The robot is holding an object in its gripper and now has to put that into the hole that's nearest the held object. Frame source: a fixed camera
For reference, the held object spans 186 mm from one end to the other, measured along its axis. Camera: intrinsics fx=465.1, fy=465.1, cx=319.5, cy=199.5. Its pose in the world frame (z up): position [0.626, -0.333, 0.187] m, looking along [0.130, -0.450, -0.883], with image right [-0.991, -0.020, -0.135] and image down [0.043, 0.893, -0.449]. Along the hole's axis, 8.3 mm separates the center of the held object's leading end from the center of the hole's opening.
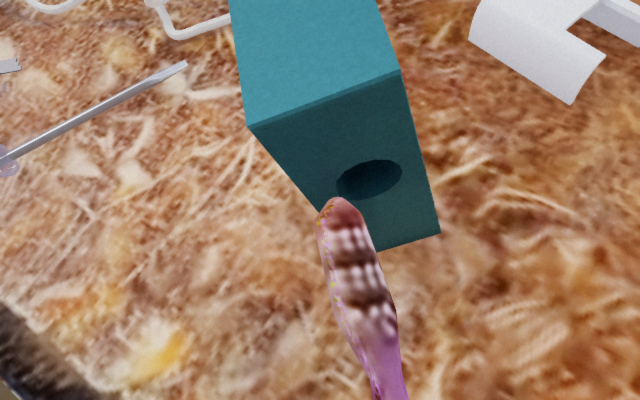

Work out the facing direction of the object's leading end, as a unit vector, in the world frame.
[0.22, -0.97, 0.00]
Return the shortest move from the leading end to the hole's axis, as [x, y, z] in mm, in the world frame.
[-9.2, -2.0, -7.8]
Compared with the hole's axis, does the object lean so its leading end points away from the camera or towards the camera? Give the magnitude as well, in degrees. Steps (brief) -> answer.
If it were straight, the object would be seen about 63° from end-on
It's seen about 63° from end-on
Its rear end leans 63 - 63 = 0°
So: 0 degrees
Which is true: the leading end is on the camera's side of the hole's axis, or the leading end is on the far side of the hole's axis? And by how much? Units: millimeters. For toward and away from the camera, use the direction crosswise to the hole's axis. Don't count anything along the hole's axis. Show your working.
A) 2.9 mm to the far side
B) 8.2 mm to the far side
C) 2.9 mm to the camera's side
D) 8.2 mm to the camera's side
Leading end at (334, 204), hole at (367, 181)
Gap along the axis ≈ 8.3 mm
Pushed straight in, it lands at (327, 174)
Its miss has a component of 16.3 px towards the camera
Scale that way ≈ 1.99 px/mm
Offset = 16.3 / 1.99 = 8.2 mm
So: D
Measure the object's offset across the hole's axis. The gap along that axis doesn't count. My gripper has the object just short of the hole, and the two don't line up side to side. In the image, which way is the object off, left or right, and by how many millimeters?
Left, 9.1 mm
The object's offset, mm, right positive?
-9.1 mm
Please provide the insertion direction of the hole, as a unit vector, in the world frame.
[0.21, -0.98, 0.00]
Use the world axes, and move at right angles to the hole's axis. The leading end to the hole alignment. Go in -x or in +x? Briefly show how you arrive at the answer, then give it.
Move right ≈ 9.1 mm, along [-0.98, -0.21, 0.04]
Move away from the camera ≈ 8.2 mm, along [-0.04, -0.01, -1.00]
x: 9.1 × -0.98 + 8.2 × -0.04 = -9.2 mm
So: -x
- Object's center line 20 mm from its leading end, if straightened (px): (353, 285)
